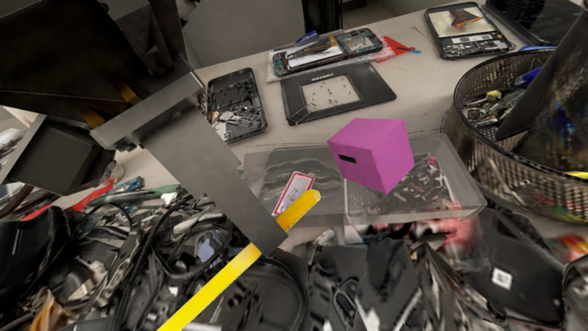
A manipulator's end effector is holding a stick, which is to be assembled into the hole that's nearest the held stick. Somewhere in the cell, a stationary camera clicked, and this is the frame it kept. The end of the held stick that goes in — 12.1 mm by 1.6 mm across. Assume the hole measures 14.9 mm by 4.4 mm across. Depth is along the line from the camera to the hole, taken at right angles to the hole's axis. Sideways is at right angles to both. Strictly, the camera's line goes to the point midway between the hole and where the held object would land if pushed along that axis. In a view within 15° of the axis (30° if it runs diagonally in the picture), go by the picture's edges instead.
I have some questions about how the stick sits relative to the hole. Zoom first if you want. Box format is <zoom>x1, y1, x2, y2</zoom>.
<zoom>250, 120, 380, 250</zoom>
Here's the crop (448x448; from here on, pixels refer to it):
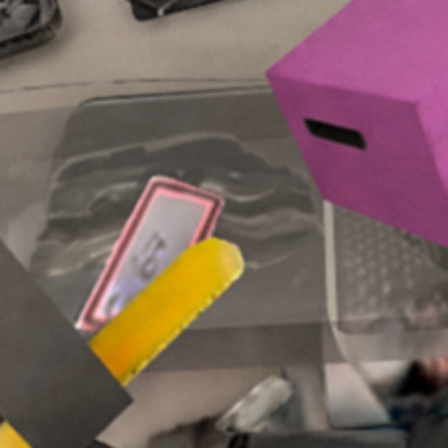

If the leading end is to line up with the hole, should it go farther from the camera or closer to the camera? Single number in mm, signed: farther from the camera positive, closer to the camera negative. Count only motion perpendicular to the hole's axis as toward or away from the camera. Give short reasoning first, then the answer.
Leading end at (233, 243), hole at (334, 133)
Gap along the axis ≈ 28.6 mm
Pushed straight in, it lands at (338, 148)
Its miss has a component of 7.5 px farther from the camera
Scale that way ≈ 2.48 px/mm
Offset = 7.5 / 2.48 = 3.0 mm
Answer: -3.0

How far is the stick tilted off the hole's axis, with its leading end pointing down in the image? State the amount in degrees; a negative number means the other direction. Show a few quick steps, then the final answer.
Leading end at (233, 243)
20 mm back along its center line: (153, 318)
If it were straight, that would be at (152, 316)
The difference has a component of 2.3 px down in the image
At about 5.78 px/mm, that's 2.3 / 5.78 = 0.4 mm
Its tail end leans asin(0.4 / 20) = 1° that way, so its leading end points up in the image
Answer: -1

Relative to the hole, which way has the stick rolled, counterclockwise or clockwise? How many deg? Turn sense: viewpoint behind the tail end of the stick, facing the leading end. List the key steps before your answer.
Across its leading end, its midline runs from (219, 233) to (248, 254)
Matched to the hole, that would run from (221, 236) to (246, 250)
So it's rolled about 15° clockwise
Answer: clockwise, 15 degrees

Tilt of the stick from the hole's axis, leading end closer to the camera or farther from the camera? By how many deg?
closer, 1 degree

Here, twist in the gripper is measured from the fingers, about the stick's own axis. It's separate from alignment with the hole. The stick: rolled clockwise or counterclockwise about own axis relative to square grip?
clockwise
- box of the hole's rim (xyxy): [305, 119, 363, 148]
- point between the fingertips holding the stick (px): (71, 404)
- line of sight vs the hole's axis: 62 degrees
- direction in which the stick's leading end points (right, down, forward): [0.73, -0.63, 0.26]
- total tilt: 2 degrees
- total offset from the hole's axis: 4.1 mm
